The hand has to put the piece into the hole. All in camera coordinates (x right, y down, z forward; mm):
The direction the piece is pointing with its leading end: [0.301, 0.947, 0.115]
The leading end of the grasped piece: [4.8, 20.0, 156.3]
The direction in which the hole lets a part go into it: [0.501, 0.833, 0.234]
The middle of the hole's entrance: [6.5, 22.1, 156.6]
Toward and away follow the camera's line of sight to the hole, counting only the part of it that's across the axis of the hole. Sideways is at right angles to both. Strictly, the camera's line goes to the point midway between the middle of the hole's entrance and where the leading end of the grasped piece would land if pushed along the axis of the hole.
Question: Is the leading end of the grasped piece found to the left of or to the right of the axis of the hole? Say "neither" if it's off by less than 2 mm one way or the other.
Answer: neither
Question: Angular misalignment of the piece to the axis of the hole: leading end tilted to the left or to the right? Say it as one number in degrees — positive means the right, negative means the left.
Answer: -14
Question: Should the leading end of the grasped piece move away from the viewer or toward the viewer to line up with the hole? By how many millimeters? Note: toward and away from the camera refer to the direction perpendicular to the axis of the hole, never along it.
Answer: 0.4 mm toward
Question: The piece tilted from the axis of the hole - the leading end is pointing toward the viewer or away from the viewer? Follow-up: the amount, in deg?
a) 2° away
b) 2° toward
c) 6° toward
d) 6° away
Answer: c
